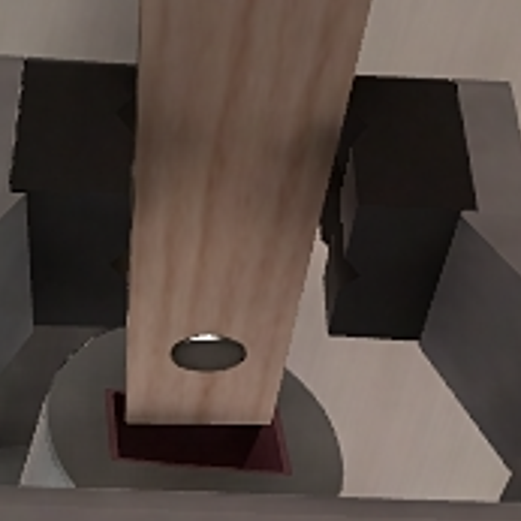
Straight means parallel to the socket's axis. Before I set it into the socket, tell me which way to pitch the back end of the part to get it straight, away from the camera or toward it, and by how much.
Away from the camera by 19°
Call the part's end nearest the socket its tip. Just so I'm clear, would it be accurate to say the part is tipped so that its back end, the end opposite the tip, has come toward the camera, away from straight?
Yes
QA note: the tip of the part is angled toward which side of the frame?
Right
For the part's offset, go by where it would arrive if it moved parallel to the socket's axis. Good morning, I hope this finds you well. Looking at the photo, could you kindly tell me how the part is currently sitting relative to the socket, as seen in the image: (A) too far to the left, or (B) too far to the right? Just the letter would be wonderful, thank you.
A
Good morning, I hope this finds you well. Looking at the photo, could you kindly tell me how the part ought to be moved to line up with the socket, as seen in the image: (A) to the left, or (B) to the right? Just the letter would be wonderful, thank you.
B
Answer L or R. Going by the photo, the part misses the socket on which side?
L
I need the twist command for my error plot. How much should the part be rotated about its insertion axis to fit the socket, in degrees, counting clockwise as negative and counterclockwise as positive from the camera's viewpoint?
3°
